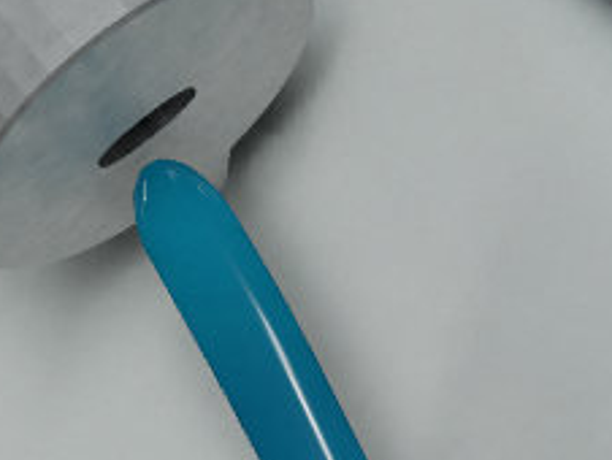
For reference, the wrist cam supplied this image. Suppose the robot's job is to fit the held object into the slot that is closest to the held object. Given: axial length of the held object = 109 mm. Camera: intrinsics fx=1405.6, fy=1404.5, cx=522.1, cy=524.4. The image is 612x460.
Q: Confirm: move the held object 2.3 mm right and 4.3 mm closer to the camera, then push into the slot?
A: No. Swing the held object's rear end 12° right, pivoting on its leading end. Then make that move, and slide it straight in.
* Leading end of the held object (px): (153, 164)
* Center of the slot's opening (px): (147, 127)
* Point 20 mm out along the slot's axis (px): (255, 256)
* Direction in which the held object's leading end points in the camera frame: [-0.47, -0.88, 0.01]
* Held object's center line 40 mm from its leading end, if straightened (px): (363, 415)
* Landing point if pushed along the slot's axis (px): (141, 150)
